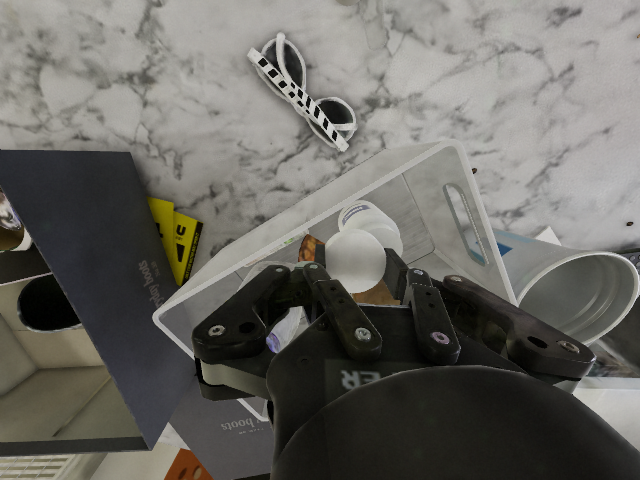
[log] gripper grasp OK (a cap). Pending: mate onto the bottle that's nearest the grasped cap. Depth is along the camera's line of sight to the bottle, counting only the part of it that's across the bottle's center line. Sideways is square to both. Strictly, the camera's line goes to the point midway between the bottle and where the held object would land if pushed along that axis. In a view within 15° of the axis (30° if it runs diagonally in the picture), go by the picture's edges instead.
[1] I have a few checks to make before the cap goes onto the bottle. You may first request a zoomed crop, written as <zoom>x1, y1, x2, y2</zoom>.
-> <zoom>240, 180, 430, 370</zoom>
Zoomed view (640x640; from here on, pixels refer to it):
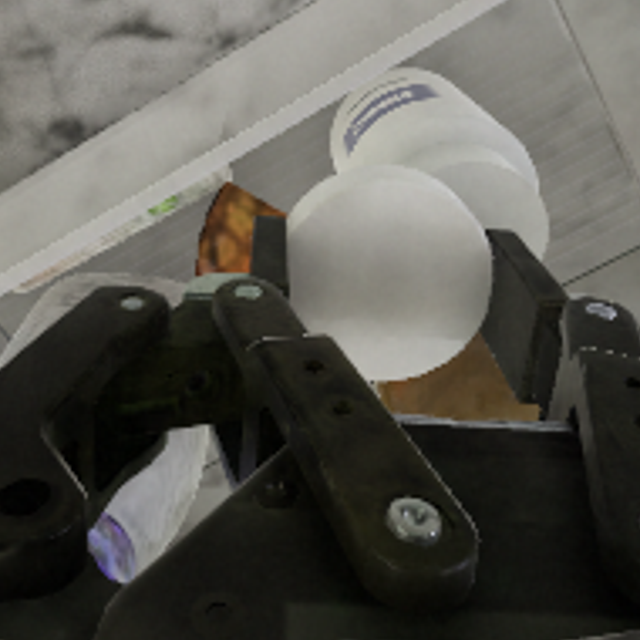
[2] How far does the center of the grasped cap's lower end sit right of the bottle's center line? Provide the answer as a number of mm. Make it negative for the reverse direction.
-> -21.4
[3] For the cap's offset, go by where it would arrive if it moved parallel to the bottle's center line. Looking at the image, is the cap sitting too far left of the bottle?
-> Yes
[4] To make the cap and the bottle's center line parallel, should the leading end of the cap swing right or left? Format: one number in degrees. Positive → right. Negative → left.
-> 2.0
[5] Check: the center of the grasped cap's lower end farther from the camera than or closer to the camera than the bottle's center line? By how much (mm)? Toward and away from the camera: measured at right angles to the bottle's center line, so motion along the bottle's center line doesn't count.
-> 11.8 mm closer
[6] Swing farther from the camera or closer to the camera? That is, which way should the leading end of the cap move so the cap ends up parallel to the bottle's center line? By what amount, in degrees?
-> 4.0° closer
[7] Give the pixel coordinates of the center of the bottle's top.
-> [466, 239]
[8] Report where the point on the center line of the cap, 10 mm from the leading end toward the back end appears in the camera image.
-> [383, 279]
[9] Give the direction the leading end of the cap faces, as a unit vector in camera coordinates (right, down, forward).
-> [-0.01, -0.28, 0.96]
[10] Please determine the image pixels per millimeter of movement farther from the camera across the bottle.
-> 3.6
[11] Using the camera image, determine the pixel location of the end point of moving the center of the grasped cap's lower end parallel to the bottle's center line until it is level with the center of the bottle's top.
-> [368, 238]
